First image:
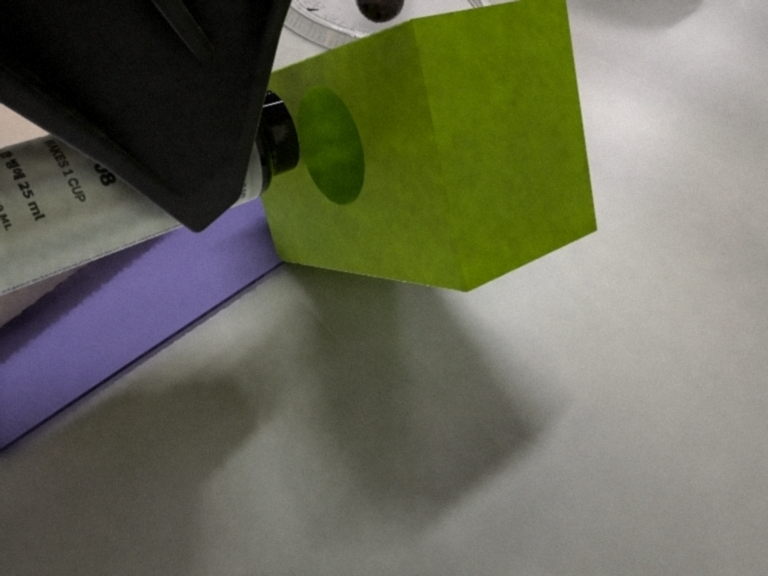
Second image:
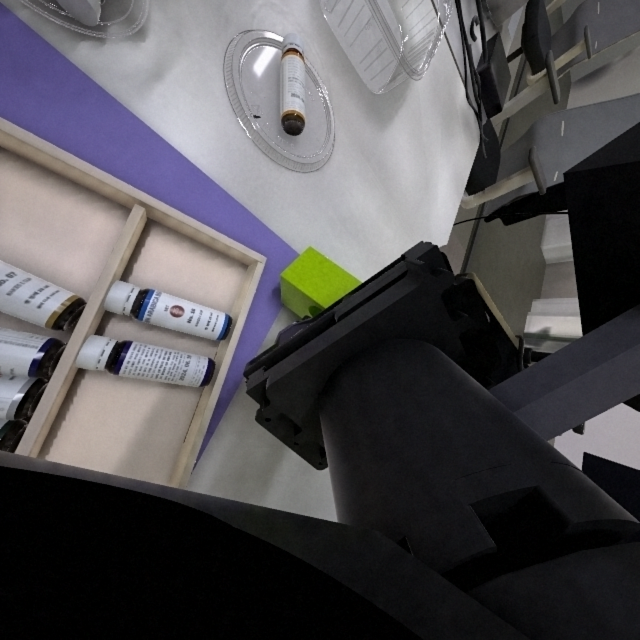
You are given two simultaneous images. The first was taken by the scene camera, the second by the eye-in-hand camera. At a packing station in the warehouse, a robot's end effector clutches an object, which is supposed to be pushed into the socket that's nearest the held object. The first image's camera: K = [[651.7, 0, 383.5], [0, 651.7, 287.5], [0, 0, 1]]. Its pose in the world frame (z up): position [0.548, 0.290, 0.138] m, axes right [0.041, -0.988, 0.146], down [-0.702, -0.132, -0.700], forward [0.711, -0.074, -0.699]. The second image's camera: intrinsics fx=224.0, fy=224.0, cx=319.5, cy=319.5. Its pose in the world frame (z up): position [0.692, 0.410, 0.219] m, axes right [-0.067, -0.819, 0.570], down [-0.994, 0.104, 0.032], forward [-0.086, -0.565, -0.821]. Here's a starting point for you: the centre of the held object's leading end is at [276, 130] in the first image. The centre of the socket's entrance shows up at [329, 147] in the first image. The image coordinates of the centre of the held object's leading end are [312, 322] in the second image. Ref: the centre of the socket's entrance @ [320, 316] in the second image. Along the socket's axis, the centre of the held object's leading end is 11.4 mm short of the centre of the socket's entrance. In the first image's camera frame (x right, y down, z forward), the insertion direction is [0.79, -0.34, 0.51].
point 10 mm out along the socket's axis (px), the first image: [291, 157]
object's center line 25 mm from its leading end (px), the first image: [171, 165]
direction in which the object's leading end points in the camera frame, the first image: [0.78, -0.40, 0.47]
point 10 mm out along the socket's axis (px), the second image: [313, 324]
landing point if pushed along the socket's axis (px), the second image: [320, 313]
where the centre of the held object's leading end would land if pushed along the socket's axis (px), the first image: [320, 120]

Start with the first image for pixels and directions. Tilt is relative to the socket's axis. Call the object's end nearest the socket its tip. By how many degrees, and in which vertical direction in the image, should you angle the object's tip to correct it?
4° down

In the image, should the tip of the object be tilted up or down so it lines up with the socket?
down

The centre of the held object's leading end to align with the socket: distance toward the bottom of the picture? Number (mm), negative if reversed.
6

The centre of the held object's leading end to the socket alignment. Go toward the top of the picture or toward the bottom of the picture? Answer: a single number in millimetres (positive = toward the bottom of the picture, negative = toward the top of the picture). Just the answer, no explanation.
6

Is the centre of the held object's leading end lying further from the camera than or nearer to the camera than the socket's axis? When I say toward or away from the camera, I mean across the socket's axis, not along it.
further

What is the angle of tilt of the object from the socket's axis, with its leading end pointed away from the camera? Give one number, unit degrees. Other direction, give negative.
-1
